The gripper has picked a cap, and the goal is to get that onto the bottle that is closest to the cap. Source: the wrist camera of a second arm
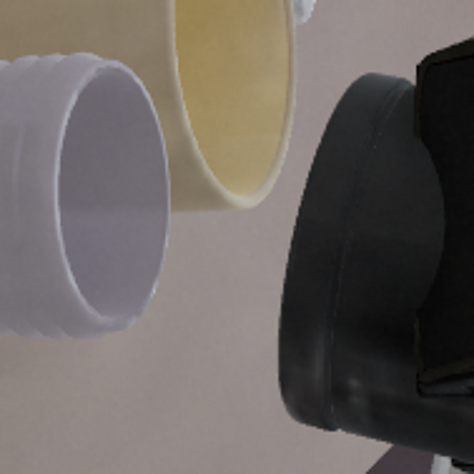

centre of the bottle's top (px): (116, 194)
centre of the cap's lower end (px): (333, 245)
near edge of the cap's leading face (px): (286, 252)
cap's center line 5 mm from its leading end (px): (390, 258)
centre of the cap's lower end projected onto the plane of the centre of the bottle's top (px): (150, 244)
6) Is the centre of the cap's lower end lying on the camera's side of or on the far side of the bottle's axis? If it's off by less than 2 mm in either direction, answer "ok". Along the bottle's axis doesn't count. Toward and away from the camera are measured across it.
far side
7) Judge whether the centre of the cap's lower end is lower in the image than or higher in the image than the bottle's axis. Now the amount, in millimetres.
lower, 4 mm
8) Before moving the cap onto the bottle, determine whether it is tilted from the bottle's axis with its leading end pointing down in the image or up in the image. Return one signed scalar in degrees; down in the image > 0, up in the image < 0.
-12
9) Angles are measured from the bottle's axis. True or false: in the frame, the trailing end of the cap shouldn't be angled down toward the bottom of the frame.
True
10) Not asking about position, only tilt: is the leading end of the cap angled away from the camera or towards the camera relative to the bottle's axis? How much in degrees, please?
towards, 4 degrees
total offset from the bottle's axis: 8 mm
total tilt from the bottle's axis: 13 degrees
